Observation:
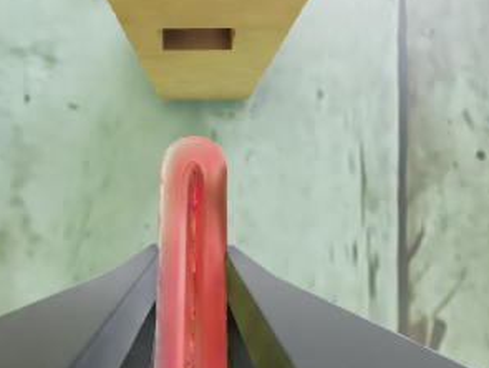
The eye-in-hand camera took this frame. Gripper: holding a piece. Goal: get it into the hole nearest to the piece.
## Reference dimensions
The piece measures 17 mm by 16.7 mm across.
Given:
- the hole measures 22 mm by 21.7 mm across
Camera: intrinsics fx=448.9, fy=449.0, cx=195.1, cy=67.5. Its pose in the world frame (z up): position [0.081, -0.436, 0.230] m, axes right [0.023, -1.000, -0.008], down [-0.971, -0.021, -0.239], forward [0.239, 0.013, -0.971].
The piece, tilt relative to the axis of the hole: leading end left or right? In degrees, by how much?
Right, 1°
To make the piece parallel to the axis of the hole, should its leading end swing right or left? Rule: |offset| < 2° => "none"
none
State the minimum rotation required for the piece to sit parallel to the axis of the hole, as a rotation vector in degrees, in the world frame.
[0, -6, 1]
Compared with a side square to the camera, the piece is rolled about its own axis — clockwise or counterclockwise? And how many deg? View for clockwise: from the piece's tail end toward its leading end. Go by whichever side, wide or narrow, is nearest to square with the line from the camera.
Counterclockwise, 4°
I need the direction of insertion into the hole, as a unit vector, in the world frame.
[1.00, 0.02, 0.00]
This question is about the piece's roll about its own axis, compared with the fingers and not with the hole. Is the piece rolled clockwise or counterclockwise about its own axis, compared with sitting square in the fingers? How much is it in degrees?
Counterclockwise, 4°
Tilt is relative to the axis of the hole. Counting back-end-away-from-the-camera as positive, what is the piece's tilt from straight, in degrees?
-6 degrees
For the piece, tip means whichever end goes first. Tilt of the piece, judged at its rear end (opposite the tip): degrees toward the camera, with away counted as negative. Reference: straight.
6°
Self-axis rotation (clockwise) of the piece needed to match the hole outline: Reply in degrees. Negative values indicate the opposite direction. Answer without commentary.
3
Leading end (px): [196, 141]
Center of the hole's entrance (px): [196, 40]
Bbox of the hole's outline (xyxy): [155, 28, 236, 50]
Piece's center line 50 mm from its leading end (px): [192, 350]
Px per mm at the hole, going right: 3.4
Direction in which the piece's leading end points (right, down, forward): [0.02, -0.94, 0.35]
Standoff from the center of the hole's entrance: 30 mm
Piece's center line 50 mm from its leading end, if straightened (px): [196, 343]
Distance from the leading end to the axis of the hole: 2 mm
